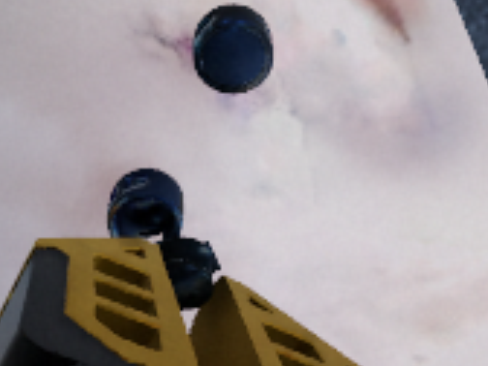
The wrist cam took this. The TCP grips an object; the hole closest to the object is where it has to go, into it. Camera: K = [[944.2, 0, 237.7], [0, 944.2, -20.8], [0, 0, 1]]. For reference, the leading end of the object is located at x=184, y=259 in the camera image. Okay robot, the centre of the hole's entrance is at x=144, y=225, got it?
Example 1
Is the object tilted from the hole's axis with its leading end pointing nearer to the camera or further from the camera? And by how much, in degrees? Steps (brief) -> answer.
Leading end at x=184, y=259
10 mm back along its center line: x=178, y=298
If it were straight, that would be at x=183, y=291
The difference has a component of 7.8 px further from the camera
At about 4.25 px/mm, that's 7.8 / 4.25 = 1.8 mm
Its tail end leans asin(1.8 / 10) = 10° that way, so its leading end points nearer to the camera
Final answer: nearer, 10 degrees
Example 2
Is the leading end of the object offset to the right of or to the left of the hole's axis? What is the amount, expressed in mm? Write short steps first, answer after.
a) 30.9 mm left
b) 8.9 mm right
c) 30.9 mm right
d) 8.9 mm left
Leading end at x=184, y=259, hole at x=144, y=225
Gap along the axis ≈ 11.1 mm
Pushed straight in, it lands at x=186, y=226
Its miss has a component of 41.8 px to the right
Scale that way ≈ 4.69 px/mm
Offset = 41.8 / 4.69 = 8.9 mm
Final answer: b
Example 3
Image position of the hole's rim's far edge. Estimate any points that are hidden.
x=142, y=251
